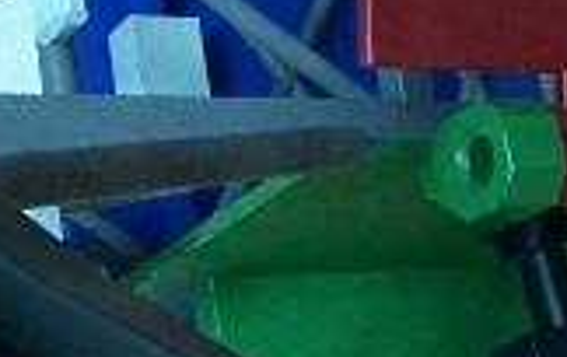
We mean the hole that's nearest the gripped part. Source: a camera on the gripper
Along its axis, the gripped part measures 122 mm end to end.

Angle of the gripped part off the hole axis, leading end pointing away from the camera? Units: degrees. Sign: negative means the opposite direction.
27
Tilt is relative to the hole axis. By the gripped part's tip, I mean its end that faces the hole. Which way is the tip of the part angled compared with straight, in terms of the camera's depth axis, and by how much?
Away from the camera, 27°
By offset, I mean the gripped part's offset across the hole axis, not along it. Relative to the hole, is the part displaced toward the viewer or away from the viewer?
Toward the viewer
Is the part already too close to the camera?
Yes
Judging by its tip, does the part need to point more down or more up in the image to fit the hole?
down
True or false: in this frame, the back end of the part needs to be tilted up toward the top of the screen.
True
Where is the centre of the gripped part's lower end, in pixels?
(369, 143)
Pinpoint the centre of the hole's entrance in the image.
(474, 160)
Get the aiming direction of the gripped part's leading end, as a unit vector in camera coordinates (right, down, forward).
[0.52, -0.06, 0.85]
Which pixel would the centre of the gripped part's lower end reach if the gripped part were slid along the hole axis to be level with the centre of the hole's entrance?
(488, 143)
